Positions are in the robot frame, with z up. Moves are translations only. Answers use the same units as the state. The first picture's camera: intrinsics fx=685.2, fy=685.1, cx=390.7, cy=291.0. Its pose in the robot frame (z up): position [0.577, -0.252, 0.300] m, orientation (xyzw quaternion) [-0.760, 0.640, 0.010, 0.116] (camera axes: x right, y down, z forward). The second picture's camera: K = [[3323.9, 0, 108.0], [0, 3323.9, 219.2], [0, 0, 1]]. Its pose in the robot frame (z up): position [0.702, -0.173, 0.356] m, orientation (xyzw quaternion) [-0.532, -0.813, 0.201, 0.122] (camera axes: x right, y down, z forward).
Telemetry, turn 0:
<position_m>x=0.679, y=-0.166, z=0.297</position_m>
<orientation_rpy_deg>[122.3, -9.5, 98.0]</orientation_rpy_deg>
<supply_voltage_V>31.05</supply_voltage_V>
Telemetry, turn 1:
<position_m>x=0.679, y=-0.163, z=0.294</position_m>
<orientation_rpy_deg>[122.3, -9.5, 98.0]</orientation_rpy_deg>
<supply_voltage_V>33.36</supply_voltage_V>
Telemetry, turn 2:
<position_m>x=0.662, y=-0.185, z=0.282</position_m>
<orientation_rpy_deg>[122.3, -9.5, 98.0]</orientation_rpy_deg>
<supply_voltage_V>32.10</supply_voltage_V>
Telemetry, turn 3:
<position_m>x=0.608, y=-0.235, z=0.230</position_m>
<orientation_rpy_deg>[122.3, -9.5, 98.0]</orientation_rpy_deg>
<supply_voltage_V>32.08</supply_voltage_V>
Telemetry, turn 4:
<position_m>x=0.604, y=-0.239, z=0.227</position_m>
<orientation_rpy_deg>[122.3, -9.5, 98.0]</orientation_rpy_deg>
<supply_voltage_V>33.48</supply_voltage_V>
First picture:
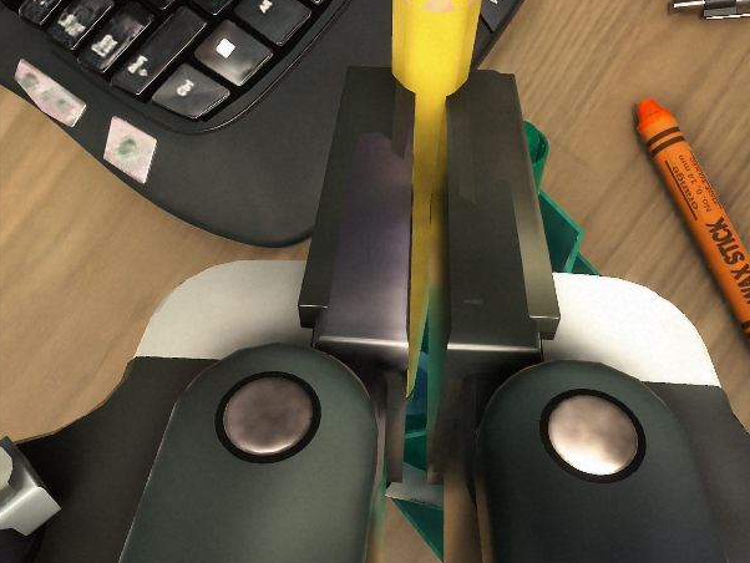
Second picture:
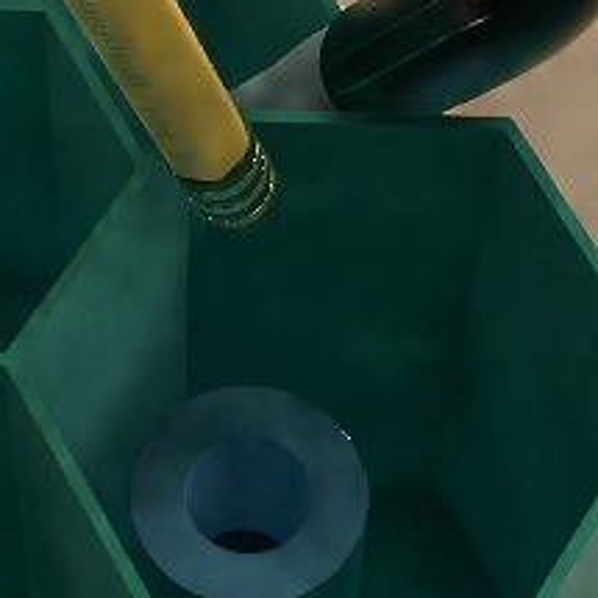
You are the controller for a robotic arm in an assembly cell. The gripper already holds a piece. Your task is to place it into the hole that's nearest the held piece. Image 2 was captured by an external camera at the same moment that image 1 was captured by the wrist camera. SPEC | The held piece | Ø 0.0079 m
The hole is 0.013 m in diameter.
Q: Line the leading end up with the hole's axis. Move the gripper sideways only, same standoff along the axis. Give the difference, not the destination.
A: x=0.005, y=0.004, z=0.000
